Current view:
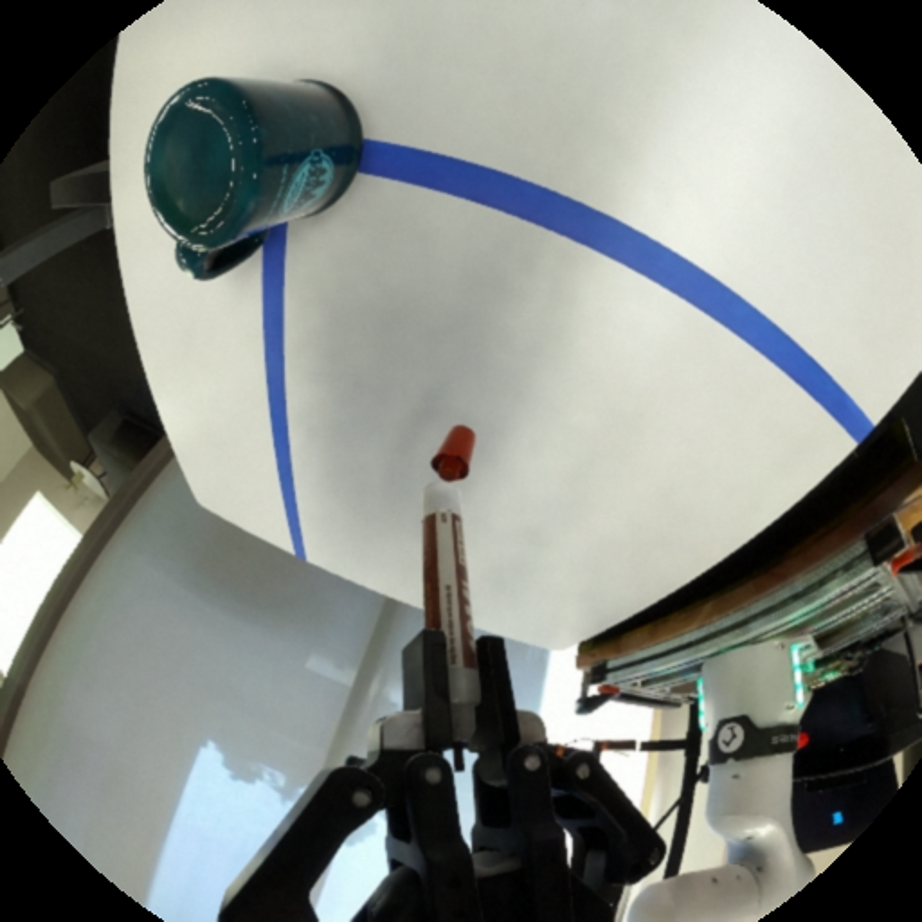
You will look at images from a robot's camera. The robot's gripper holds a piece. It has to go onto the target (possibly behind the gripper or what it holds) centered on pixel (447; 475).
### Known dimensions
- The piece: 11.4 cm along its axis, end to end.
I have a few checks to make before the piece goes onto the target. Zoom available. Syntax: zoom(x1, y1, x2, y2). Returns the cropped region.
zoom(330, 410, 520, 600)
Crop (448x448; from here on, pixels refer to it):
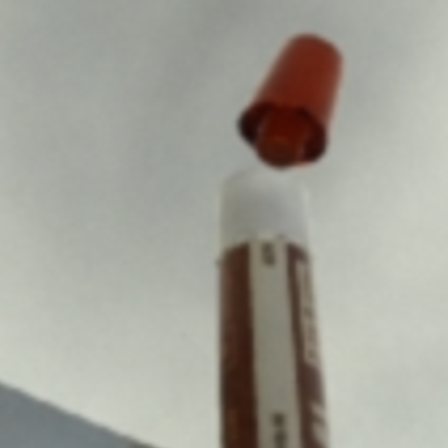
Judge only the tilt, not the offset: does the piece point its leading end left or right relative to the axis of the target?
Left
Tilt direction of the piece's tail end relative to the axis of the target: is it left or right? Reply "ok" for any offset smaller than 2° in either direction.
Right
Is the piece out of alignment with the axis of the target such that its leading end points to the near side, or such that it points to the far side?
Far side
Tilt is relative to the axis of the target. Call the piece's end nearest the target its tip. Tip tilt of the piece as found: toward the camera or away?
As found, the tip is tilted 8° away from the camera.
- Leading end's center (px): (261, 199)
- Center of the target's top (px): (275, 154)
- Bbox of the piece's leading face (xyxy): [215, 166, 307, 229]
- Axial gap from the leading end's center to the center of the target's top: 9.1 mm
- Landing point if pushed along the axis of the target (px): (274, 164)
